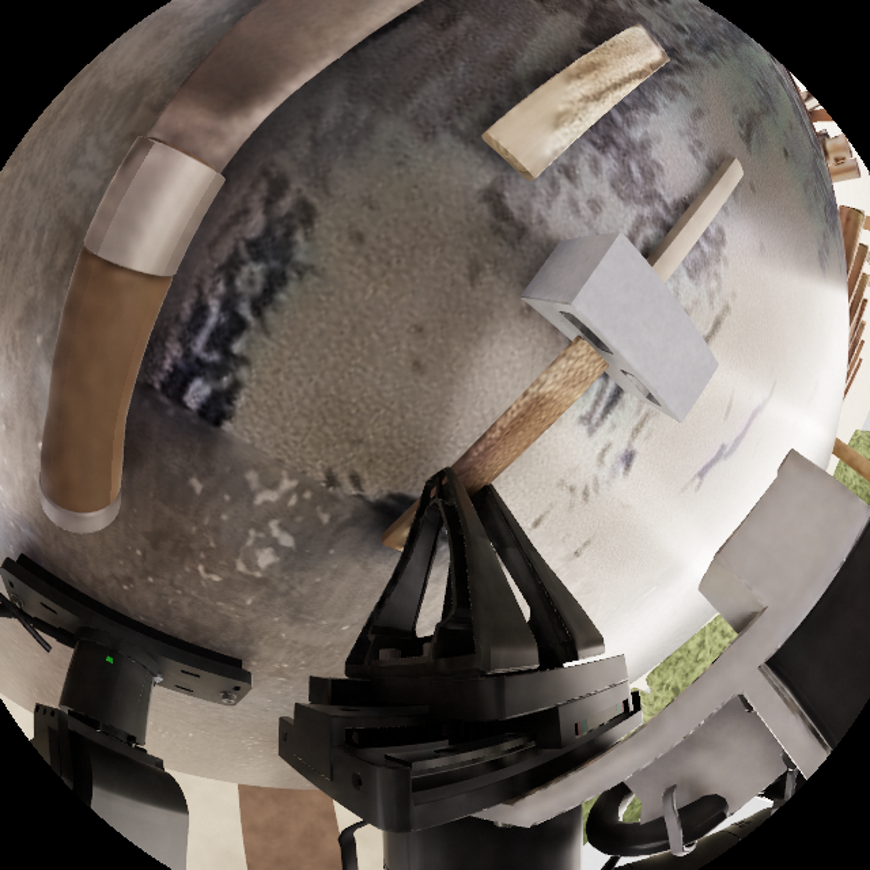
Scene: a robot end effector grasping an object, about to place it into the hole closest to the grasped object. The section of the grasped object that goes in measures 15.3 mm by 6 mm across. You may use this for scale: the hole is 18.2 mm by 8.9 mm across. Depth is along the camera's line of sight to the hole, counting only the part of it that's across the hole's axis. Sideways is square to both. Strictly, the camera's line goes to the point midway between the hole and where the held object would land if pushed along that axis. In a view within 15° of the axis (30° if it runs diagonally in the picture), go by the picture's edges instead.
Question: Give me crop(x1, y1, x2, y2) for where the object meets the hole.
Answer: crop(460, 270, 680, 490)
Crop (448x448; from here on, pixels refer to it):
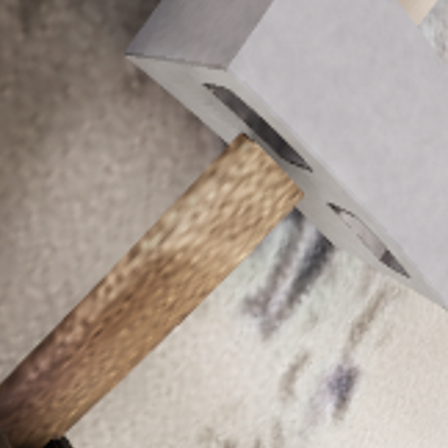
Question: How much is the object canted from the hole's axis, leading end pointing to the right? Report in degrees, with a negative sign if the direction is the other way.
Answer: 8
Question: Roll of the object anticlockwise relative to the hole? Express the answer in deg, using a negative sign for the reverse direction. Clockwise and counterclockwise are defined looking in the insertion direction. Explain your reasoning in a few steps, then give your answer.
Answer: Across its leading end, its midline runs from [248, 136] to [300, 189]
Matched to the hole, that would run from [245, 133] to [303, 192]
So it's rolled about 9° clockwise
Answer: -9
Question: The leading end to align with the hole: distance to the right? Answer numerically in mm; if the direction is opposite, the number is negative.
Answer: -5.0
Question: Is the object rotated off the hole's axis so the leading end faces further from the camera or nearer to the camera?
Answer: nearer
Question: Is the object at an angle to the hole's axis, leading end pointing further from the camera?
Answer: no
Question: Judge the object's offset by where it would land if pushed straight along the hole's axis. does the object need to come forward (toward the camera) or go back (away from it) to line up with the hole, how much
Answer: forward, 4.6 mm
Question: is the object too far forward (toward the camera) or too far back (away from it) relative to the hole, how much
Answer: too far back, 4.6 mm
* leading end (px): [275, 163]
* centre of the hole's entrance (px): [260, 127]
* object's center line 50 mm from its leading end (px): [69, 375]
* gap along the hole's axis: 2.3 mm
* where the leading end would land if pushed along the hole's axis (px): [283, 152]
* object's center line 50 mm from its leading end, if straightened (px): [88, 413]
